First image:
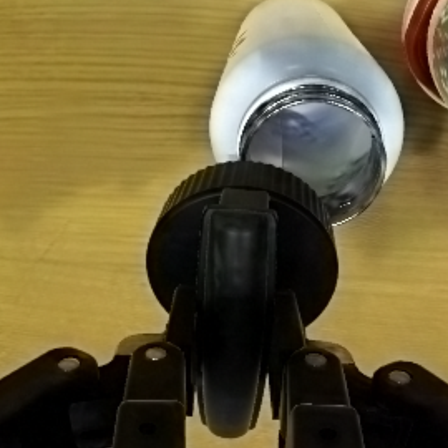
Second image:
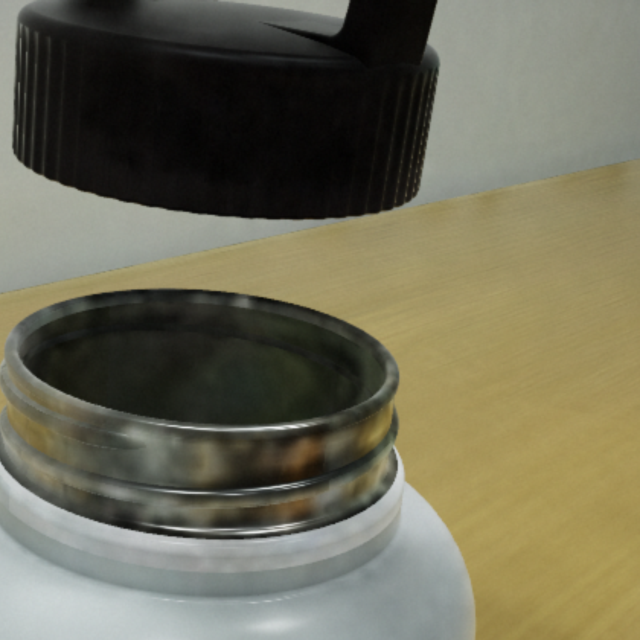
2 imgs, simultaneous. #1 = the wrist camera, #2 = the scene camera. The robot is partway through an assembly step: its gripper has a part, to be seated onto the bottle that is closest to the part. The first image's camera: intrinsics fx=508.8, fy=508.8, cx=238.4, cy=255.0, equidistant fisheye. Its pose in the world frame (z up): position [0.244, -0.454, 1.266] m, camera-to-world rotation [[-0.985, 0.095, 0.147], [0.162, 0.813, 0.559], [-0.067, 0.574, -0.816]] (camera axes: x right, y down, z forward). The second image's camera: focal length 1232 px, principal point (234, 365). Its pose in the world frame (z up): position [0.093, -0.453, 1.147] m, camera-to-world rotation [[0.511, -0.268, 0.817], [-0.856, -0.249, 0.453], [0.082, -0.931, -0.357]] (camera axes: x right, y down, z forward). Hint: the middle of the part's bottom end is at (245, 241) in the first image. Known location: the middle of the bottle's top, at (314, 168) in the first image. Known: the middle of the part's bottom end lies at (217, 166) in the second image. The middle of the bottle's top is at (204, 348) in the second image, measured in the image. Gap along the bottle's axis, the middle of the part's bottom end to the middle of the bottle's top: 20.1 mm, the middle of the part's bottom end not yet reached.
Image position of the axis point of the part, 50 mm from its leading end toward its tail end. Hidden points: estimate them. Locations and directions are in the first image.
(234, 328)
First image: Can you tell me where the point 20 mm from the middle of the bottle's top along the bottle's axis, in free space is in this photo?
(317, 192)
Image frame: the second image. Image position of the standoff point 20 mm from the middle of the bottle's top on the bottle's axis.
(214, 216)
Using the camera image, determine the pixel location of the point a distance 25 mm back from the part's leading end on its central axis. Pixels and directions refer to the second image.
(232, 13)
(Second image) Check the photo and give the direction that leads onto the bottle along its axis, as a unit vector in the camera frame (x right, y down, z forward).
[-0.08, 0.93, 0.36]
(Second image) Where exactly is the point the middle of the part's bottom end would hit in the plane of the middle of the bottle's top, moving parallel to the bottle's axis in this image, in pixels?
(208, 280)
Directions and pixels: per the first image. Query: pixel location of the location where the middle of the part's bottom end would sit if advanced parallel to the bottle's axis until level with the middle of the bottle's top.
(247, 214)
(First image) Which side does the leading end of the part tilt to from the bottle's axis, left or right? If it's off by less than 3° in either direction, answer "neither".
neither
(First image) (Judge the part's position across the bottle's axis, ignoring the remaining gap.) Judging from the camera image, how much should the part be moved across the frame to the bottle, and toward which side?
27 mm toward the right
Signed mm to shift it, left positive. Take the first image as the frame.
-27 mm
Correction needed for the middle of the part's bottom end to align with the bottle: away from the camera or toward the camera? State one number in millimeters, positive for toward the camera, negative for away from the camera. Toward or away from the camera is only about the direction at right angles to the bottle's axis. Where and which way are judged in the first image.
21
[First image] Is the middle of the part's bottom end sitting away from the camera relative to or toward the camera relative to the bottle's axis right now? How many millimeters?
Away, 21 mm
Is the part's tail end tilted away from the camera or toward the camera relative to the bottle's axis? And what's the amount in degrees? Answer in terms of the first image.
Toward, 1°
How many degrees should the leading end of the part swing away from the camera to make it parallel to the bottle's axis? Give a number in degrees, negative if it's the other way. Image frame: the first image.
-1
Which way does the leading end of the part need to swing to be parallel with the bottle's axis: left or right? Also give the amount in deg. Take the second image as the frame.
Right, 1°
